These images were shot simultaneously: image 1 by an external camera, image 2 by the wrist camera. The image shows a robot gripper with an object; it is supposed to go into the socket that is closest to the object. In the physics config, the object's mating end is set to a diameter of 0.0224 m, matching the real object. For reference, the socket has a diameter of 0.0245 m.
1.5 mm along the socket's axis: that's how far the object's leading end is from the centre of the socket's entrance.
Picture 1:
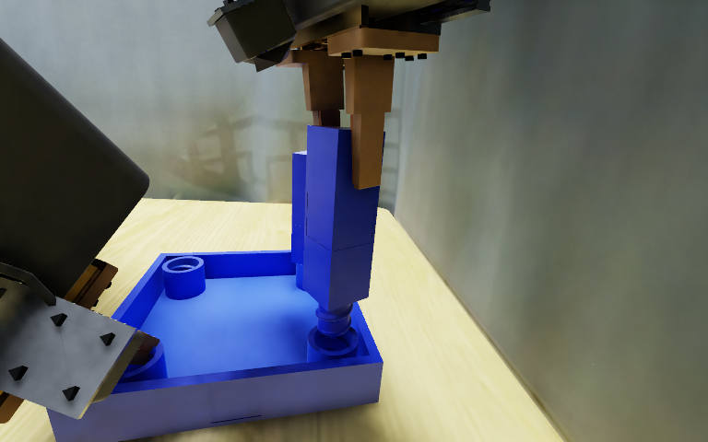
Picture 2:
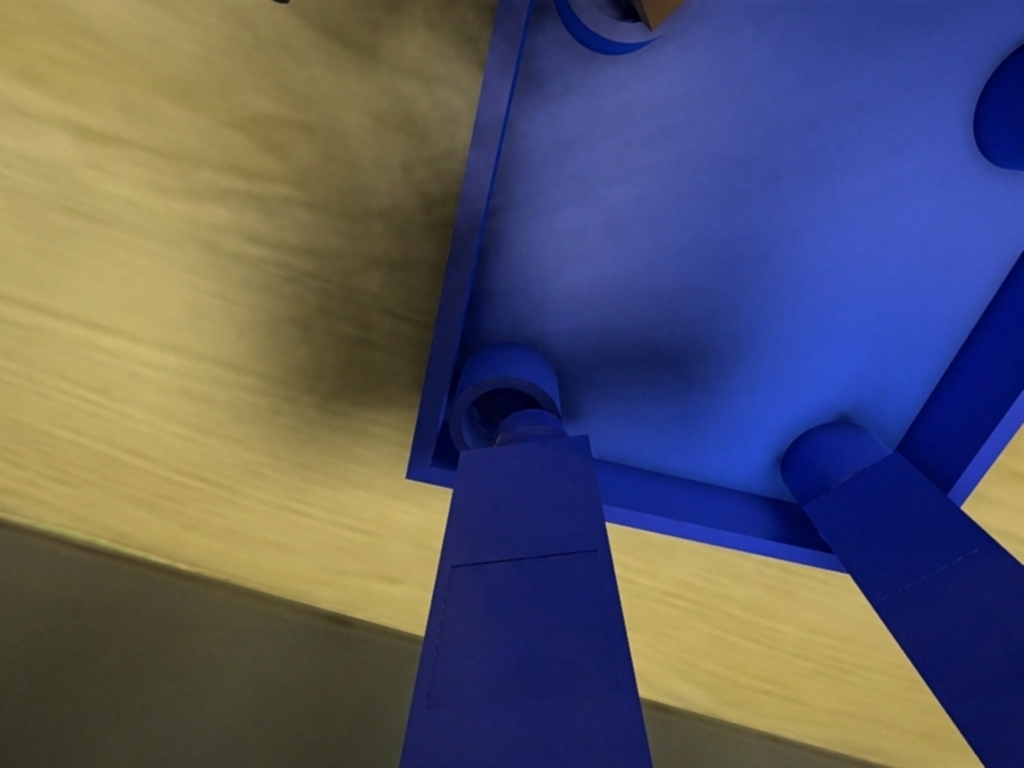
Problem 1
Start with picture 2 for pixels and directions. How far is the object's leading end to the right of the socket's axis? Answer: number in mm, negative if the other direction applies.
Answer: 8
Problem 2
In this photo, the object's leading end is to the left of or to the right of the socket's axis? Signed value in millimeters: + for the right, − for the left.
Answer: 8
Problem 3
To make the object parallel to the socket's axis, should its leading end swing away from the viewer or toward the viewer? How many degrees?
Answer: 0 degrees
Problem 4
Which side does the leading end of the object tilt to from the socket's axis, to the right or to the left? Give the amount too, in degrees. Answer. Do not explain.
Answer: 0 degrees
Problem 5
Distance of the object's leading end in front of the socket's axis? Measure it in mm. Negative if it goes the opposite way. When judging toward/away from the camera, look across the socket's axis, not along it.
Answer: -3
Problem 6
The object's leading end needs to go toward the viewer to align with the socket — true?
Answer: yes
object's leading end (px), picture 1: (332, 327)
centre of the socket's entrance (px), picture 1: (333, 337)
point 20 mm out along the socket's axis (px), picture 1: (335, 309)
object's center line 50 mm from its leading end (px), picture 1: (337, 256)
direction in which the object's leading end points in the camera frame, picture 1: [-0.08, 0.95, 0.31]
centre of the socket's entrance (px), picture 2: (505, 427)
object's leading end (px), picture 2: (532, 439)
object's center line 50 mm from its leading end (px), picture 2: (534, 572)
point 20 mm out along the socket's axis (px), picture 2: (502, 468)
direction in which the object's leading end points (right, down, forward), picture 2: [0.02, -0.44, 0.90]
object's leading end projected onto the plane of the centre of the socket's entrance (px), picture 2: (532, 436)
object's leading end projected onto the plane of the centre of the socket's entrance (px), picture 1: (332, 329)
